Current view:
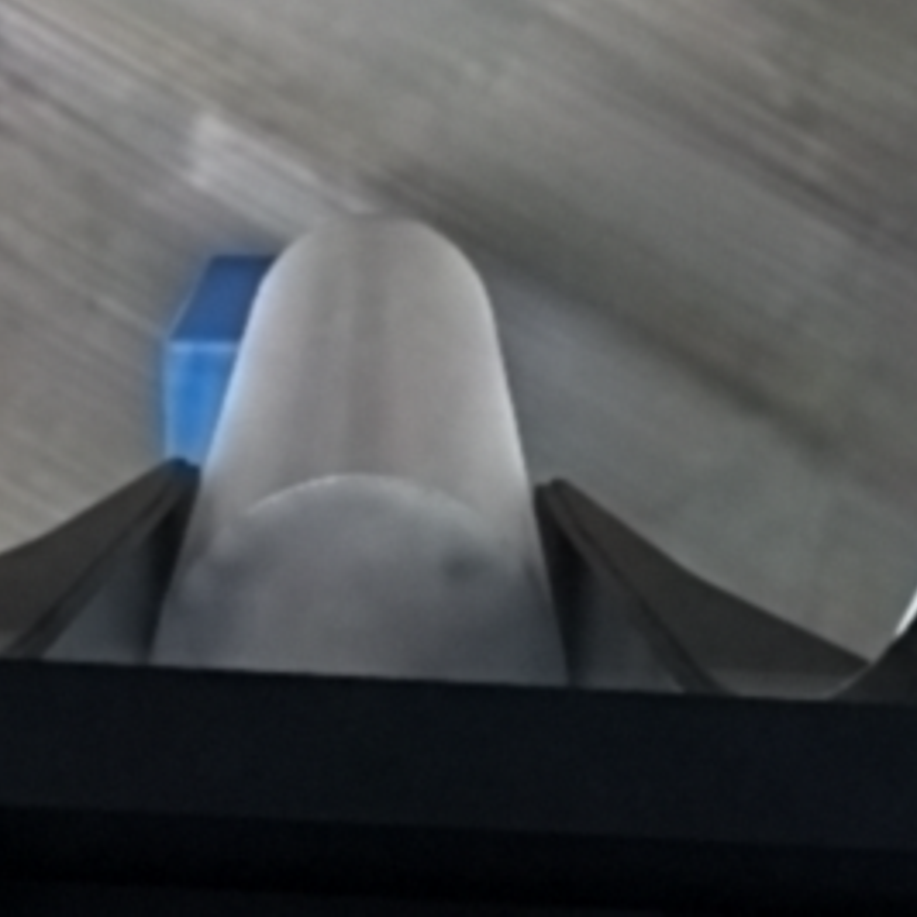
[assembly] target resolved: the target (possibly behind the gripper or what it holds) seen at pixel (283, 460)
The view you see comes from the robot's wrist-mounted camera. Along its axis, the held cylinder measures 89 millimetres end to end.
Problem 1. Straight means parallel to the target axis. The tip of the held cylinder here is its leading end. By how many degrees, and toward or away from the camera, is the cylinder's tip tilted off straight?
8 degrees, away from the camera.
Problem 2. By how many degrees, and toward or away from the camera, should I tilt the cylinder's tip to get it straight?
8 degrees, toward the camera.
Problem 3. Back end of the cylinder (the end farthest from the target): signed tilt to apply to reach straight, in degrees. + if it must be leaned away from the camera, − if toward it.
8°
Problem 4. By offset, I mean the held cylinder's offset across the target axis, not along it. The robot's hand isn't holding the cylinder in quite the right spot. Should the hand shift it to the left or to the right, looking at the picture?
It should shift it to the left.
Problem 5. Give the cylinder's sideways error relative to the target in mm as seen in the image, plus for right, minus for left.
+6.6 mm
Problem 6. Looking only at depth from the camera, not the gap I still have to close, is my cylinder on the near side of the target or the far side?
It's on the near side.
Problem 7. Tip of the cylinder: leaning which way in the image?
Left
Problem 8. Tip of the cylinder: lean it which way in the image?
Right
